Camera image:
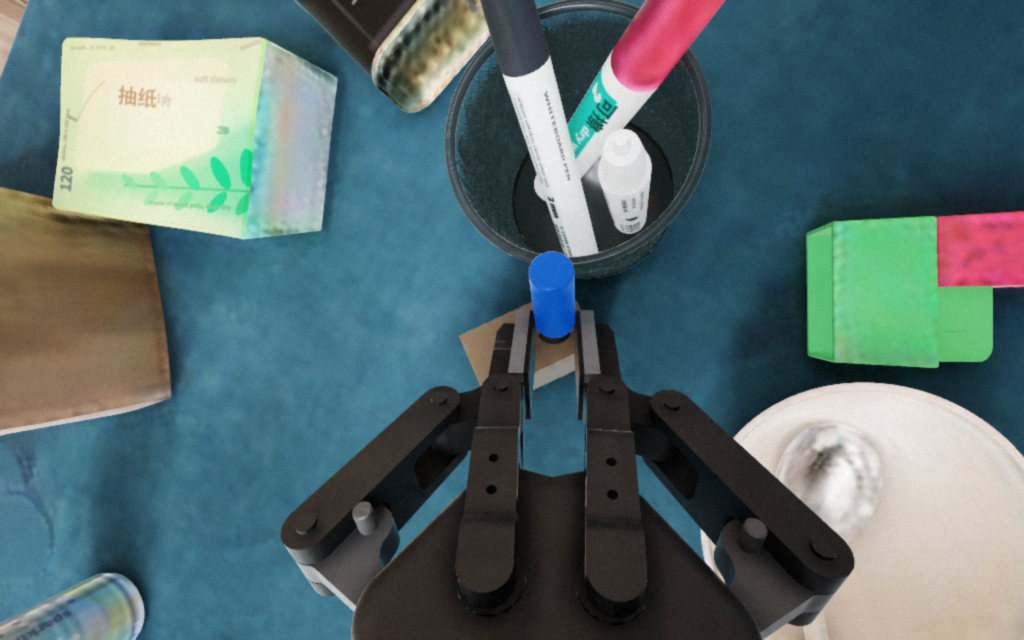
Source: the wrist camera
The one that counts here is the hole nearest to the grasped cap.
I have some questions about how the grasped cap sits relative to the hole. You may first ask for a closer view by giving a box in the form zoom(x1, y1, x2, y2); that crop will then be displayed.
zoom(480, 230, 640, 390)
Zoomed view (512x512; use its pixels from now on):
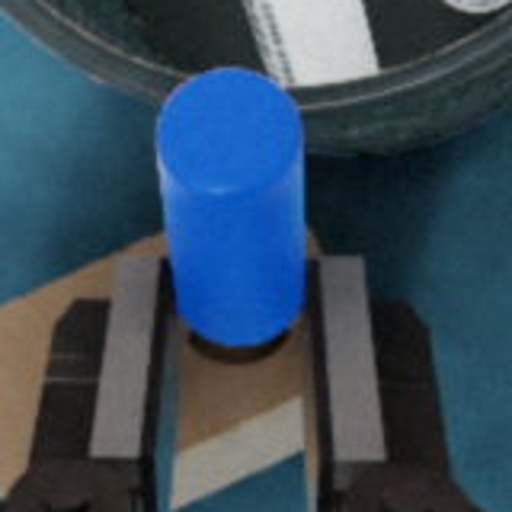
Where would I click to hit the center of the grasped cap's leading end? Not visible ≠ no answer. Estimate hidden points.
(239, 284)
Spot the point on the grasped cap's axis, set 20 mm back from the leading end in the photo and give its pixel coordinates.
(234, 218)
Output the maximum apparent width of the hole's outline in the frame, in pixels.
123
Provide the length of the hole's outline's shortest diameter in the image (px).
116
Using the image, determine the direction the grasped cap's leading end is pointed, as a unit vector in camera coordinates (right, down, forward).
[0.11, 0.37, 0.92]
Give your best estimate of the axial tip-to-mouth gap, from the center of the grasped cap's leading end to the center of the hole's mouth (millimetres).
26.9
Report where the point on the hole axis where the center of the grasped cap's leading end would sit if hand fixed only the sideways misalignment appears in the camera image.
(231, 242)
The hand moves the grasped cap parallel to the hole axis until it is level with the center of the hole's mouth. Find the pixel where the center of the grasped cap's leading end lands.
(243, 343)
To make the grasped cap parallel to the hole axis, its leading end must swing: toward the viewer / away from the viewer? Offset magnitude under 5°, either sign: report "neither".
neither
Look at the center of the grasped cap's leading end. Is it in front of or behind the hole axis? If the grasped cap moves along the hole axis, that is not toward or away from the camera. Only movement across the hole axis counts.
In front
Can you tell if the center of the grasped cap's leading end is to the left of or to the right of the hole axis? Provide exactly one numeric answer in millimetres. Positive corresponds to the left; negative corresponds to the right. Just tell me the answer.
-0.6
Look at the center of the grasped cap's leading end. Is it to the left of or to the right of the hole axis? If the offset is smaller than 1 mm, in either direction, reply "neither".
neither
